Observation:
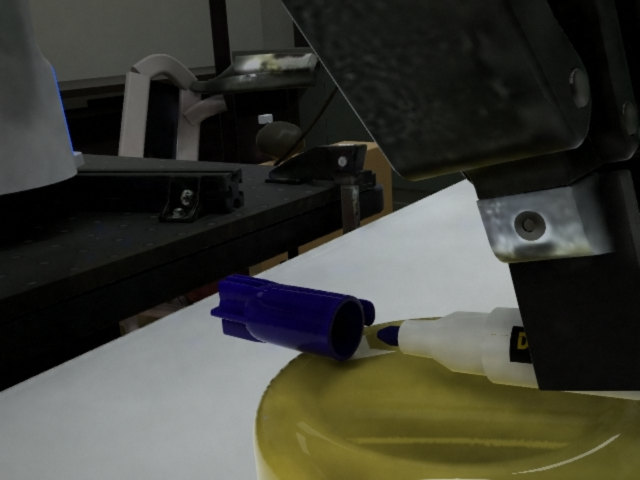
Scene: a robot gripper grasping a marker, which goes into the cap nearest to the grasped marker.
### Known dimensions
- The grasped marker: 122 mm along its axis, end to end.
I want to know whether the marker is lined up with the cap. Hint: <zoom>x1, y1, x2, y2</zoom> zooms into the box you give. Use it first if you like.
<zoom>250, 150, 530, 430</zoom>
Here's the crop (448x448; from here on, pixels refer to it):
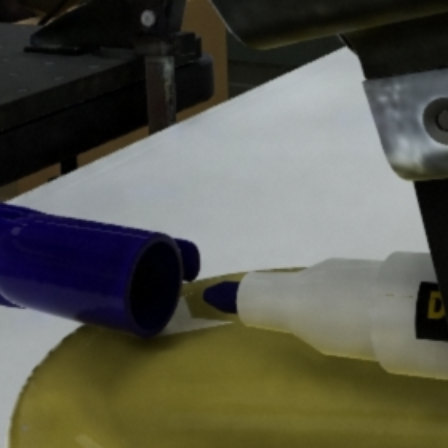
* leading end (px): (203, 294)
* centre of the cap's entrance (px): (155, 285)
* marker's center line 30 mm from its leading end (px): (408, 312)
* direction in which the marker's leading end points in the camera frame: [-0.79, 0.00, 0.61]
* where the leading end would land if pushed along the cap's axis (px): (134, 280)
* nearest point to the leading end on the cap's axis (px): (223, 300)
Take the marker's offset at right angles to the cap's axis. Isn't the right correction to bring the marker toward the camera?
No
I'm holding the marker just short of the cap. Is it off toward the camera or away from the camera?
It's off toward the camera.
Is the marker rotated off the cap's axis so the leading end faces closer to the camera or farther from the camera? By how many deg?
farther, 3°
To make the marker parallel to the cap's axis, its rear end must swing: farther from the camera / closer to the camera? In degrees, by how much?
farther, 3°
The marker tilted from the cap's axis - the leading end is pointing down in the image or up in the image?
down
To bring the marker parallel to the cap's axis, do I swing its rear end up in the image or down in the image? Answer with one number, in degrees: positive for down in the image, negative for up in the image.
+6
